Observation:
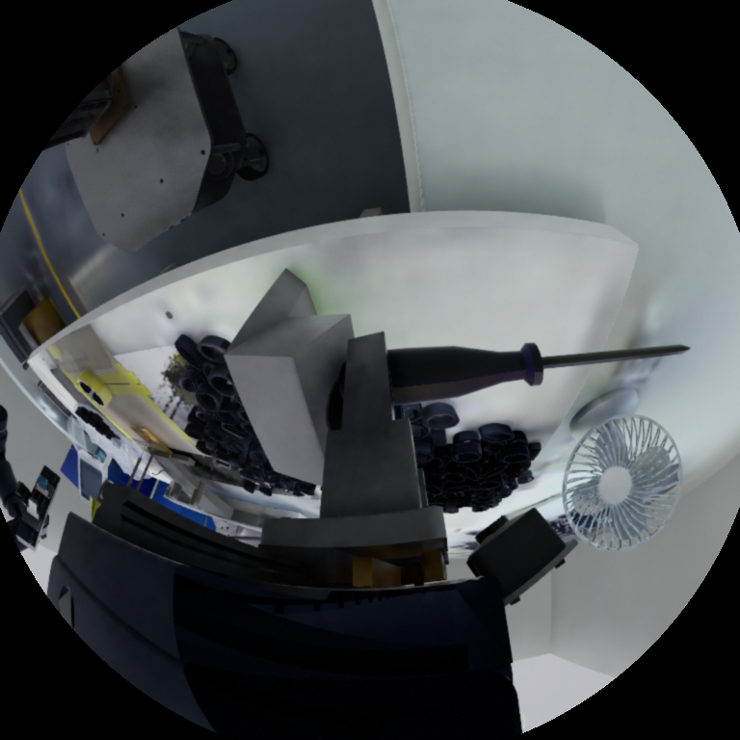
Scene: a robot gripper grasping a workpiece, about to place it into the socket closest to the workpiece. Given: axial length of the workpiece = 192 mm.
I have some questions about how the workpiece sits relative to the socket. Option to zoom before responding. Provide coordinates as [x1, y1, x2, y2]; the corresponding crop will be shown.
[240, 170, 570, 500]
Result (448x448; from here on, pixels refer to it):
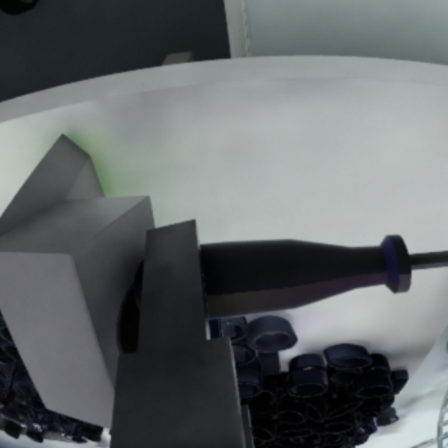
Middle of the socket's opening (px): [141, 320]
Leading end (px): [145, 287]
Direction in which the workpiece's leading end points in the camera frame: [-0.94, 0.09, 0.33]
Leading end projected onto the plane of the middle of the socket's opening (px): [142, 286]
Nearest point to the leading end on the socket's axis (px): [144, 321]
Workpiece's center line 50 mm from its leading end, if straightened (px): [285, 297]

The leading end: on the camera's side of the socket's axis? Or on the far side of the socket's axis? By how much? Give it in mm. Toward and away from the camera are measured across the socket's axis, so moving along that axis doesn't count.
Camera's side, 2 mm

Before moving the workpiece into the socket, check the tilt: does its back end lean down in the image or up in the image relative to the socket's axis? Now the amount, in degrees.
Up, 8 degrees

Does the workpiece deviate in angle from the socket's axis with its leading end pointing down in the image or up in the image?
Down

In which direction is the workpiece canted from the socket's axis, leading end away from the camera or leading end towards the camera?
Towards
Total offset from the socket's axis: 12 mm
